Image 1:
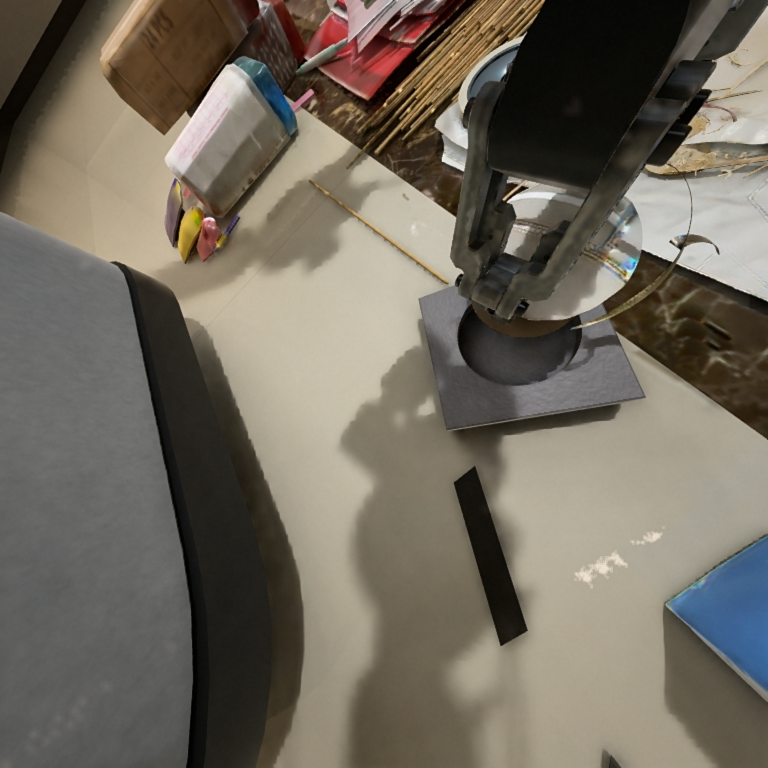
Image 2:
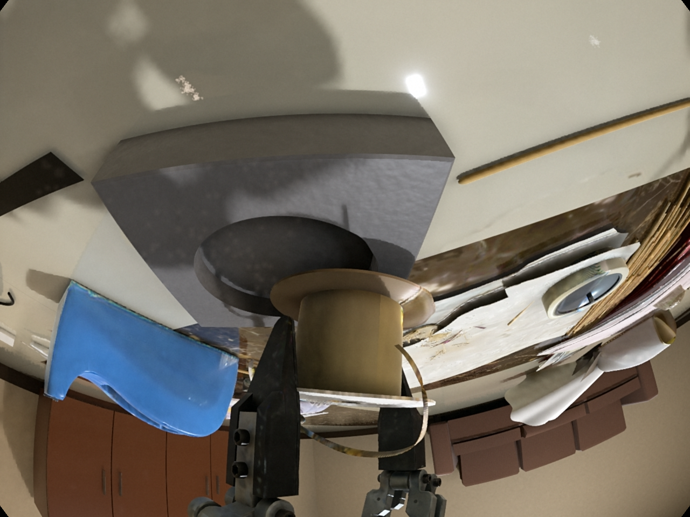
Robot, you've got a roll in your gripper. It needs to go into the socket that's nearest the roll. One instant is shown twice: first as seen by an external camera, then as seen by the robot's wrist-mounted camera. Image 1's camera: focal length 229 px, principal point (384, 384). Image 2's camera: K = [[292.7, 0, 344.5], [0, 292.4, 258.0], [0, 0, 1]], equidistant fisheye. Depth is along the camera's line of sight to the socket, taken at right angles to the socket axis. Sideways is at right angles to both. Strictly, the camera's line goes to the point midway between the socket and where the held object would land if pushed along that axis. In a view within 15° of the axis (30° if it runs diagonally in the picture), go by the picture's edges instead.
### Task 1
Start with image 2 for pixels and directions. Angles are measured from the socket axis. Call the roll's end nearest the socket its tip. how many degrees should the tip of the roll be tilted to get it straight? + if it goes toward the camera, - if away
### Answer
-5°

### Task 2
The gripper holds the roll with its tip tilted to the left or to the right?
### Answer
The tip is tilted to the right.

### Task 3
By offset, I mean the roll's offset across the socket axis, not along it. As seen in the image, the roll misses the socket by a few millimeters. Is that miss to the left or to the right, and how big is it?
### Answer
To the right, 29 mm

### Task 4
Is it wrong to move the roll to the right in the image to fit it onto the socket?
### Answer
Yes

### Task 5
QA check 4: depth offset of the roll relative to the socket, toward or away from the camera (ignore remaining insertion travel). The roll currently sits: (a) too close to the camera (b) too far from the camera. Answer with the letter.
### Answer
b

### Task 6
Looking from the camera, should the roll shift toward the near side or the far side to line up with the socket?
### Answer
Near side

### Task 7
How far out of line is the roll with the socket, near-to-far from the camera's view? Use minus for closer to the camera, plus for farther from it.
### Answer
+14 mm
